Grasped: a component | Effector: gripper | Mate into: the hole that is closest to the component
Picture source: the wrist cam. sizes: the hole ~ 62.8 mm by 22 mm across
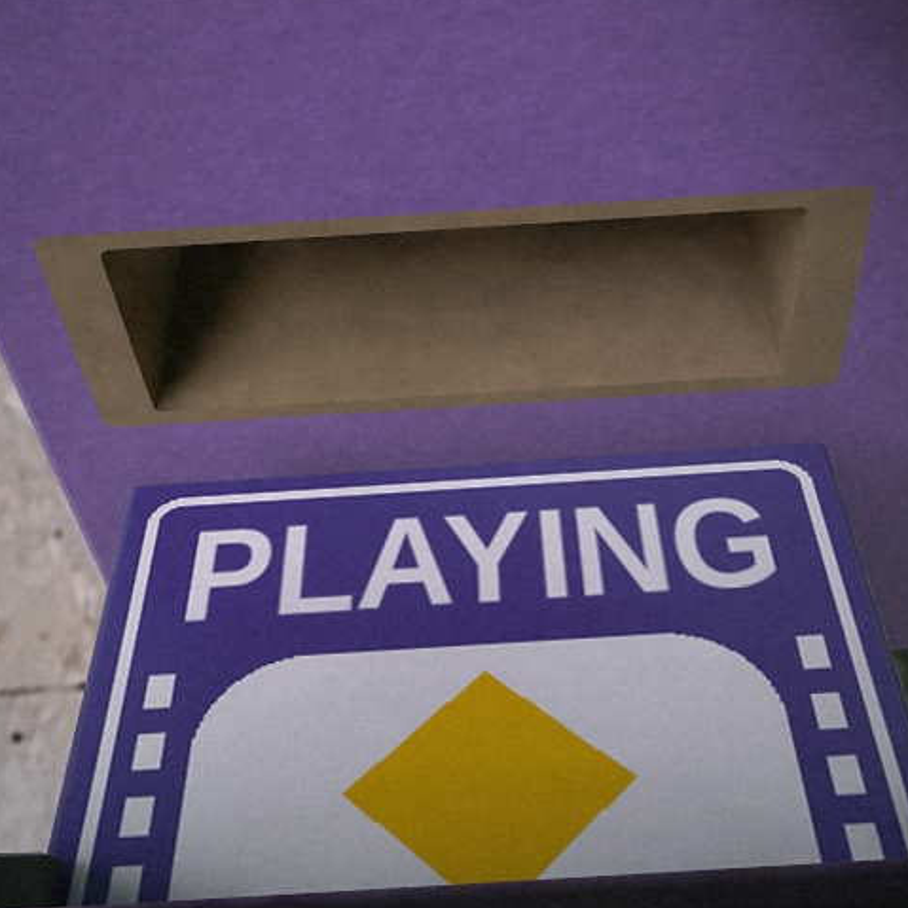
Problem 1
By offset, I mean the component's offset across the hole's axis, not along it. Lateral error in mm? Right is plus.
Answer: 1 mm
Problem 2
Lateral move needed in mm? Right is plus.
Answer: -1 mm
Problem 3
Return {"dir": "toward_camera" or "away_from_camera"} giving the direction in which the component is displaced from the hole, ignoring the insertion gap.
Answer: {"dir": "away_from_camera"}
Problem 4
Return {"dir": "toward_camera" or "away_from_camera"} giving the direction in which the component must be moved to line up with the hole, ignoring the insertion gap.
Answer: {"dir": "toward_camera"}
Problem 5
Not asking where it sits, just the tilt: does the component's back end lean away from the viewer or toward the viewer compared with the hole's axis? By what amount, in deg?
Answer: toward, 7°
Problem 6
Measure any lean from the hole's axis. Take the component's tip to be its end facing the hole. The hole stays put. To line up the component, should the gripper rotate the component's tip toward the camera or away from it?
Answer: Rotate the tip 7° toward the camera.
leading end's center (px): (482, 536)
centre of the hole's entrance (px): (460, 316)
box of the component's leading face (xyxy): [129, 436, 825, 625]
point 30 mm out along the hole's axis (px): (468, 586)
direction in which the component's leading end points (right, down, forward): [-0.03, -0.65, 0.76]
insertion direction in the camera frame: [-0.03, -0.74, 0.68]
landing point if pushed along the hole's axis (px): (476, 393)
